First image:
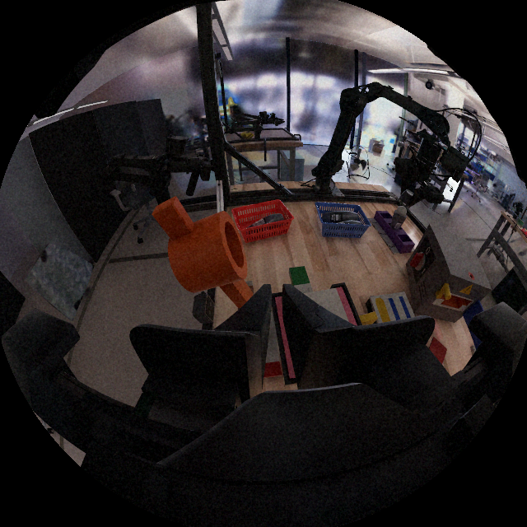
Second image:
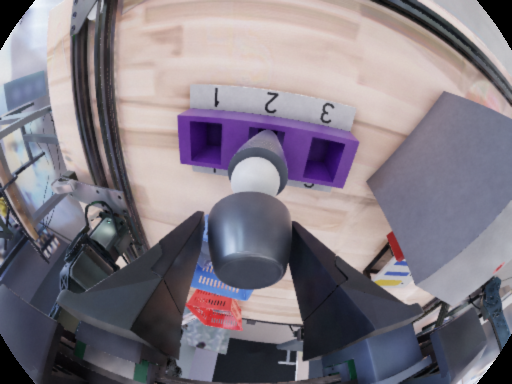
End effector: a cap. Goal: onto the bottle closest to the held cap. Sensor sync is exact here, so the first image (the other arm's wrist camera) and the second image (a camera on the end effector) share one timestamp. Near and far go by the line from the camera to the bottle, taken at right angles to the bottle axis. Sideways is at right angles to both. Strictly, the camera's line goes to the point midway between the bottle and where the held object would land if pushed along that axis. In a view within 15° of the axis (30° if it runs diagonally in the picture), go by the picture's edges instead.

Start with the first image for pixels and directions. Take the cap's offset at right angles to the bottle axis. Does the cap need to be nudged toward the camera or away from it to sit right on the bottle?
Away from it
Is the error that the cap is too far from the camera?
No
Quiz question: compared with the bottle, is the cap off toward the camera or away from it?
Toward it
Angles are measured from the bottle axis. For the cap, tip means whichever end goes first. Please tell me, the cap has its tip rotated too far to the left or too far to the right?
Too far to the left.
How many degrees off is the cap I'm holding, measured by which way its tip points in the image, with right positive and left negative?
-7°
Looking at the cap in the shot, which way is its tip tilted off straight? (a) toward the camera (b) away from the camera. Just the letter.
b
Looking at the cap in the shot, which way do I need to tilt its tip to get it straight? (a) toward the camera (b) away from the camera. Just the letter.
a
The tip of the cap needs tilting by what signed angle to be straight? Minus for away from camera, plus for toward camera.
+5°
